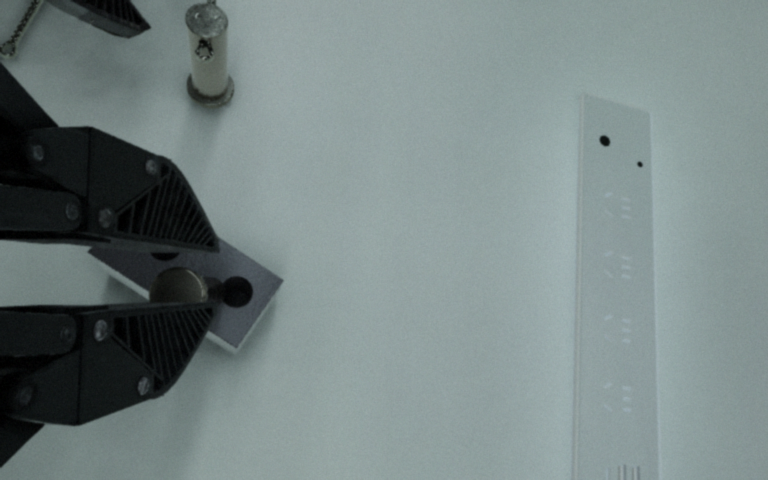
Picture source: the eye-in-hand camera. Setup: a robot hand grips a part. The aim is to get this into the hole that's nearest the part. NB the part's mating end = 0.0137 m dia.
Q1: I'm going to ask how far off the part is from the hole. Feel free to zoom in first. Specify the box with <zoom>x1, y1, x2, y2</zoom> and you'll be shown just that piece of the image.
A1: <zoom>140, 200, 310, 370</zoom>
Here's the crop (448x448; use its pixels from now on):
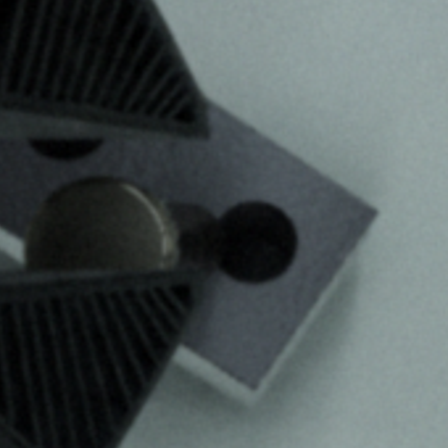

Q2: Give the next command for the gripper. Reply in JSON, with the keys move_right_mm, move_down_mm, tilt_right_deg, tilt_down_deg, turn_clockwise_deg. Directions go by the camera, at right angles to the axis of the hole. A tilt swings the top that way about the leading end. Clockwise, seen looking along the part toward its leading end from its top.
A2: {"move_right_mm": 11.4, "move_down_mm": -1.7, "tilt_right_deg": 7, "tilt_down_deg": -11, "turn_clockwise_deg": 0}

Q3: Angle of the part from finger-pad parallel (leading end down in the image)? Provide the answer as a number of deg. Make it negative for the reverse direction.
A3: 0
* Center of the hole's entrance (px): (254, 242)
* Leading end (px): (184, 244)
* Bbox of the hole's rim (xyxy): [211, 201, 297, 283]
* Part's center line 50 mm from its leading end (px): (120, 247)
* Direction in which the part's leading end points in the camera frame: [-0.14, 0.09, 0.99]
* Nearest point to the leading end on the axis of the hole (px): (255, 237)
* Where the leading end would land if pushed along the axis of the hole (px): (184, 249)
